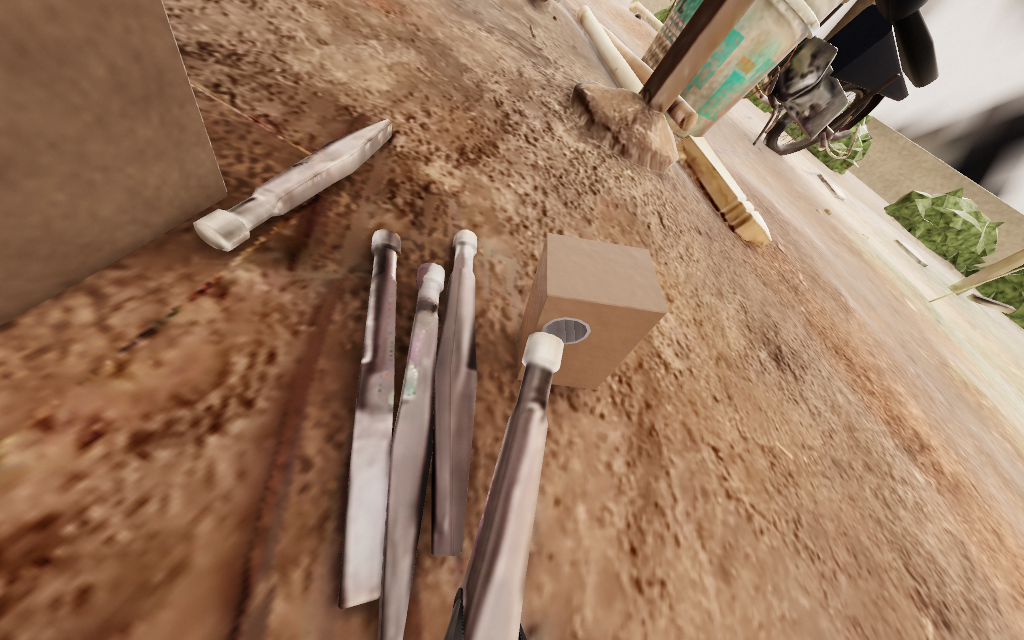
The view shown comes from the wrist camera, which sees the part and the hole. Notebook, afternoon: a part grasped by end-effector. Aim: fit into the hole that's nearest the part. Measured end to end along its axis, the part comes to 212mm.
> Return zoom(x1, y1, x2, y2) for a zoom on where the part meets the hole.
zoom(450, 280, 650, 480)
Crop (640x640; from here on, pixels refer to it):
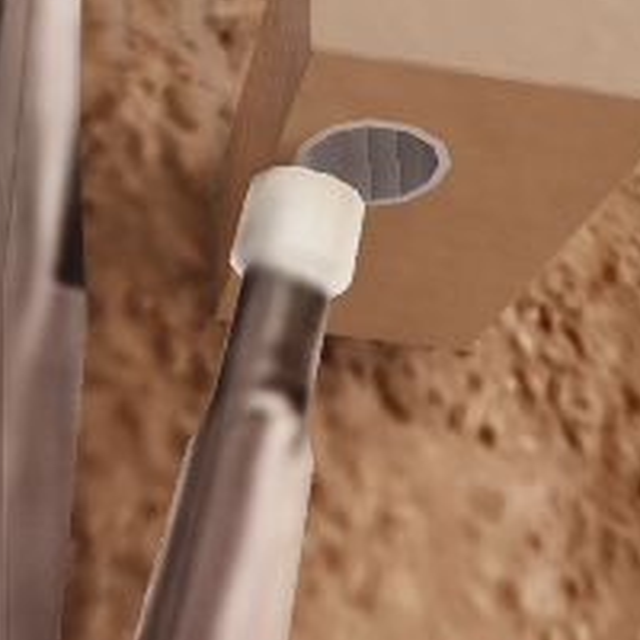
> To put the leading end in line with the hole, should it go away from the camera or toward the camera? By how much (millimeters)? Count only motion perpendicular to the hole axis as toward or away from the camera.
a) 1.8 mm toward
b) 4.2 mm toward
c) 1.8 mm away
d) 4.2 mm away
b
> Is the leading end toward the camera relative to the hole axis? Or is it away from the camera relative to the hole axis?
away
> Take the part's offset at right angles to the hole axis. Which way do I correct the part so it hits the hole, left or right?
right
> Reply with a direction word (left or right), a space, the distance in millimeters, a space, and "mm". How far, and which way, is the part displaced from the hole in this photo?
left 10.9 mm
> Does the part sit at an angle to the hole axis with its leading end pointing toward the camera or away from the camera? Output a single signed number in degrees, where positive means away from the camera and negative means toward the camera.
-3
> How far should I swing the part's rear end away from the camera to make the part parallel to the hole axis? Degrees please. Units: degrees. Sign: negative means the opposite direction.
-3
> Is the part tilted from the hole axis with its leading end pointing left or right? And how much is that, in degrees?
right, 11 degrees
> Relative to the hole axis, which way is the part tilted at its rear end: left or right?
left
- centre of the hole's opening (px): (370, 165)
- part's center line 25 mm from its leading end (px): (278, 321)
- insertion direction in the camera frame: [0.07, -0.80, 0.60]
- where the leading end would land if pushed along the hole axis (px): (307, 179)
